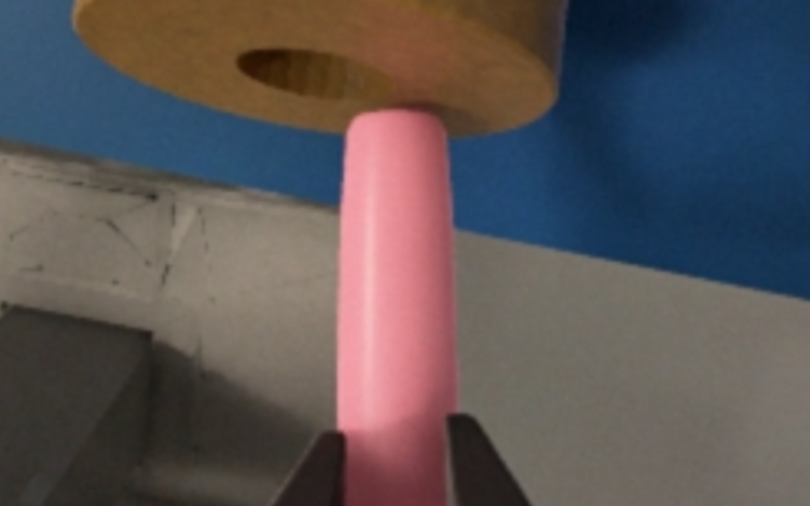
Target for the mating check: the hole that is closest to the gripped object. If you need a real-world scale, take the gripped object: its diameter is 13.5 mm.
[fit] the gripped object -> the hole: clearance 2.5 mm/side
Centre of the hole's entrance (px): [315, 76]
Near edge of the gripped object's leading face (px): [400, 109]
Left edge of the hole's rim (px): [235, 63]
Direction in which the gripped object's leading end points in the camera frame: [0.00, -0.97, 0.23]
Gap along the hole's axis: 2.7 mm
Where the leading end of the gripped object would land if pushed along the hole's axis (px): [399, 99]
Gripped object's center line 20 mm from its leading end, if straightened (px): [372, 289]

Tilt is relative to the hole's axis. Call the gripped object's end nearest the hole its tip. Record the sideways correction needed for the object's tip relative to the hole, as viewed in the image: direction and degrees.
Right, 8°

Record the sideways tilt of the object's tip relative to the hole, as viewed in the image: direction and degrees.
Left, 8°

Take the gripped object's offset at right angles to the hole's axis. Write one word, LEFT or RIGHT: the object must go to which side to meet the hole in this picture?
LEFT

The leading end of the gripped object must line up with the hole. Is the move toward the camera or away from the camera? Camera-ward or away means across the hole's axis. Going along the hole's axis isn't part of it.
Toward

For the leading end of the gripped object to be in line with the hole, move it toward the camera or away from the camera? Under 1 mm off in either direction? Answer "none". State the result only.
Toward
